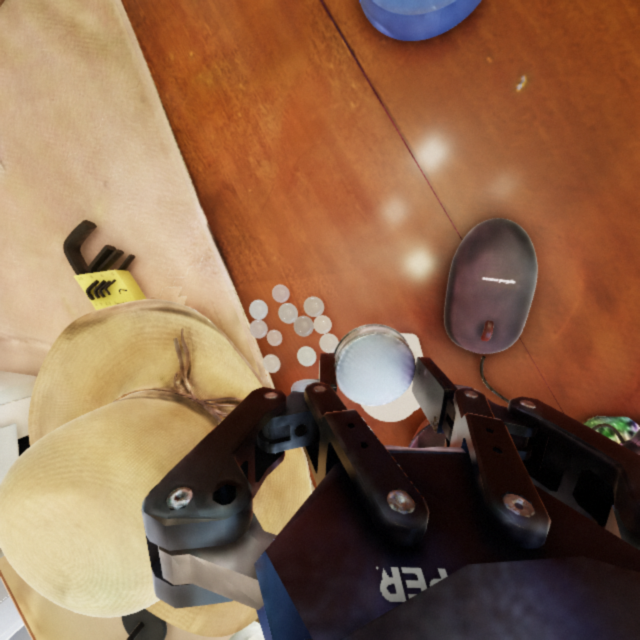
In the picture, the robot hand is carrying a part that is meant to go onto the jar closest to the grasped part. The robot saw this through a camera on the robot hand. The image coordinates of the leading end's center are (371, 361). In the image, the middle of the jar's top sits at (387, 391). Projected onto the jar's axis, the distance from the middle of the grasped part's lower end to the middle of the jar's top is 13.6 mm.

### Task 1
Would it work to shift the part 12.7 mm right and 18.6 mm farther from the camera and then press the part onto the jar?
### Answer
Not yet. Swing the part's tail end 18 degrees left and 8 degrees closer to the camera, pivoting on its leading end. Then make that move, and push it straight on.
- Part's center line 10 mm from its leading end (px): (374, 369)
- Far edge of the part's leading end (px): (361, 396)
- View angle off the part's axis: 27 degrees
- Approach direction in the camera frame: [0.26, -0.11, 0.96]
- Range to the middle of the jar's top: 19.3 cm
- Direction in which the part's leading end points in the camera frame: [-0.02, -0.31, 0.95]
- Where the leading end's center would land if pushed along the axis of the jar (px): (373, 356)
